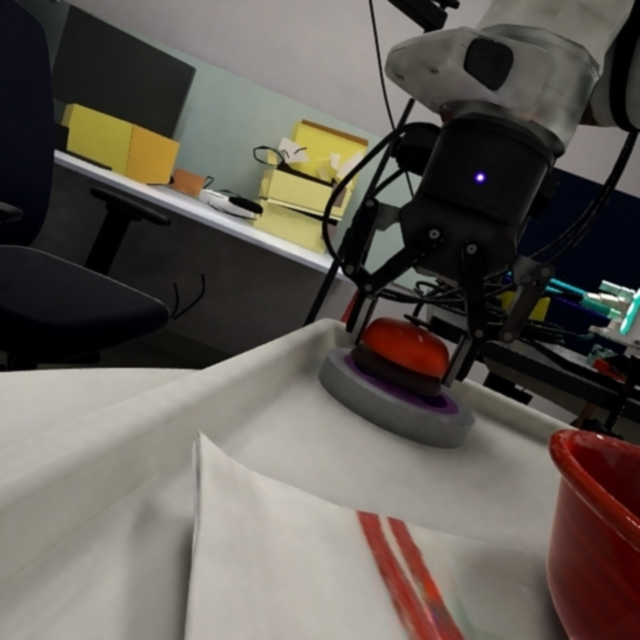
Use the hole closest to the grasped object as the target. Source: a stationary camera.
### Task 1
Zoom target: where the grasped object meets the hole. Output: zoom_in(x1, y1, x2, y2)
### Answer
zoom_in(310, 260, 500, 450)
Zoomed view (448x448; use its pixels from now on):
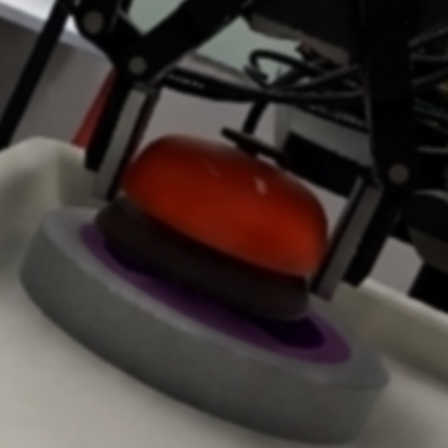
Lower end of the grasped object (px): (197, 266)
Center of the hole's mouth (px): (212, 287)
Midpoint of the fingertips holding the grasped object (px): (200, 262)
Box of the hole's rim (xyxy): [103, 233, 324, 348]
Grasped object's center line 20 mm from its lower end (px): (223, 209)
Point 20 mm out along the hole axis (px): (239, 230)
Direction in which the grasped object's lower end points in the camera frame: [-0.37, 0.91, 0.18]
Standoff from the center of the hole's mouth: 3 mm
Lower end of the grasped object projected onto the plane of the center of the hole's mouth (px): (193, 275)
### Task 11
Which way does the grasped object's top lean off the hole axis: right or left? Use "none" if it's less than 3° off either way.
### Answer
none
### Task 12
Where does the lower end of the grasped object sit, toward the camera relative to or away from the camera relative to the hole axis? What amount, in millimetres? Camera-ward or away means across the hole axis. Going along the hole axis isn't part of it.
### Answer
Can't tell exactly from this view: somewhere between 1 mm away and 15 mm away. A closer look or another angle would help.
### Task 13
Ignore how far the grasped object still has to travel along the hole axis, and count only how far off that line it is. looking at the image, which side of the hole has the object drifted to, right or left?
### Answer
left
